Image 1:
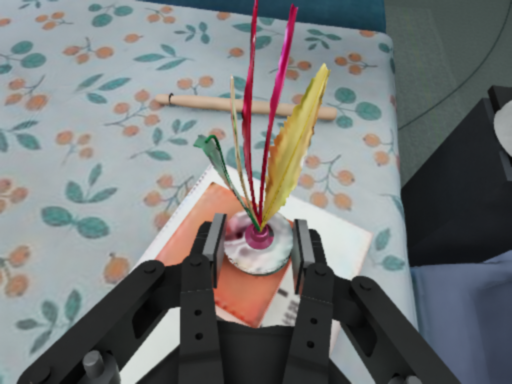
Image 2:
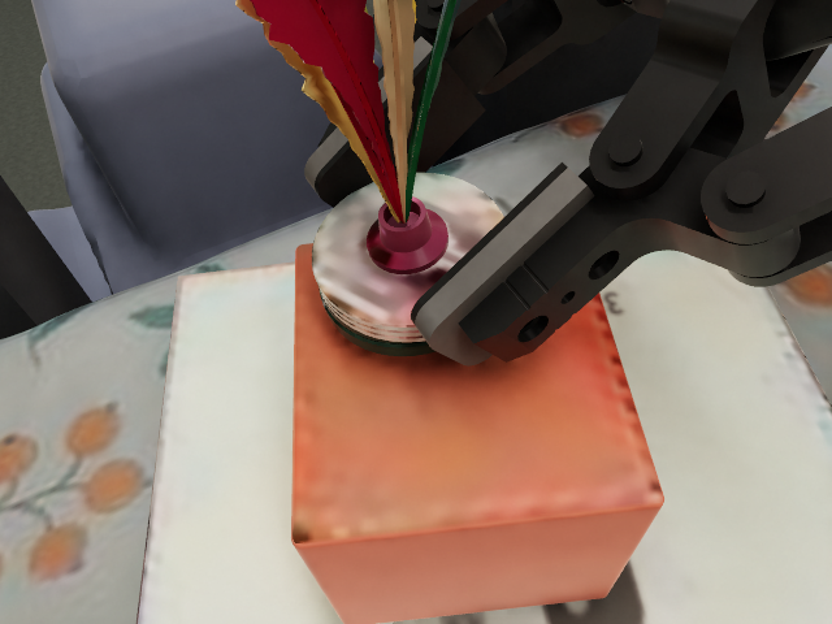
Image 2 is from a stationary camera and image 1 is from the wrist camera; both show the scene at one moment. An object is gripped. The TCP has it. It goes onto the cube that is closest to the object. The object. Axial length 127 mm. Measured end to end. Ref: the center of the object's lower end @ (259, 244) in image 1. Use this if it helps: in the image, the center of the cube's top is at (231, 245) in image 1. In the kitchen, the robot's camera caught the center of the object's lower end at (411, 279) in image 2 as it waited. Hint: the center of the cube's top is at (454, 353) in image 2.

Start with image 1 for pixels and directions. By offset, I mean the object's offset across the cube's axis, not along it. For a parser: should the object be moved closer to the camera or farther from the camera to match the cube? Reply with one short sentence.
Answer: It should be moved farther from the camera.
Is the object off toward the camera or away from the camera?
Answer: toward the camera
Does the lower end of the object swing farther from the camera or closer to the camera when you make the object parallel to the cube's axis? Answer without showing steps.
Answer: Farther
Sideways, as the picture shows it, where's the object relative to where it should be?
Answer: Too far right
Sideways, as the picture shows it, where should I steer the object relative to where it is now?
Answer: Further left
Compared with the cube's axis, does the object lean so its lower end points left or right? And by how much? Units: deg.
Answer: 1° left
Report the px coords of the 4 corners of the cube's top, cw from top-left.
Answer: (212, 179), (307, 228), (256, 329), (149, 264)
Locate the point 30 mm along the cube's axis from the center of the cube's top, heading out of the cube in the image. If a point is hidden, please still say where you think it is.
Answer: (228, 226)
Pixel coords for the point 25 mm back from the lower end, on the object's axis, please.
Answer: (261, 225)
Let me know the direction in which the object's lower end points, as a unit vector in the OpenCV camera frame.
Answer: [-0.03, 0.56, 0.83]
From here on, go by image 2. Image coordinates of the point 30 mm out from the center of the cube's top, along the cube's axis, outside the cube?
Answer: (451, 260)
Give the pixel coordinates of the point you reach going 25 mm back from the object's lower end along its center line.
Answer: (394, 199)
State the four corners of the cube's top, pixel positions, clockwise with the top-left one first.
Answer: (294, 241), (575, 210), (669, 503), (289, 546)
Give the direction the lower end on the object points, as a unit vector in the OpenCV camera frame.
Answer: [0.13, 0.56, 0.82]
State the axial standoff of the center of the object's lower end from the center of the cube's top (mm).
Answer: 6.3
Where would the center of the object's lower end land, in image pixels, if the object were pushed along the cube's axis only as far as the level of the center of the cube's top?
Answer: (413, 297)
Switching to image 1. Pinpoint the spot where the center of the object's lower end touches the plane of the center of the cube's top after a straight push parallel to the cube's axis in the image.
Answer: (259, 248)
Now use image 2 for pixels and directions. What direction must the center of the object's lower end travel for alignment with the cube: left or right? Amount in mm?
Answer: 7.8 mm right
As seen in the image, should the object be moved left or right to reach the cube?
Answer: Right
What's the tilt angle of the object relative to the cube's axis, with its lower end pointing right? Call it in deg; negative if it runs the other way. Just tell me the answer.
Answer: +4
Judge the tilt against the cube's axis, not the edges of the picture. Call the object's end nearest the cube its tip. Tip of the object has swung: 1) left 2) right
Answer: 2
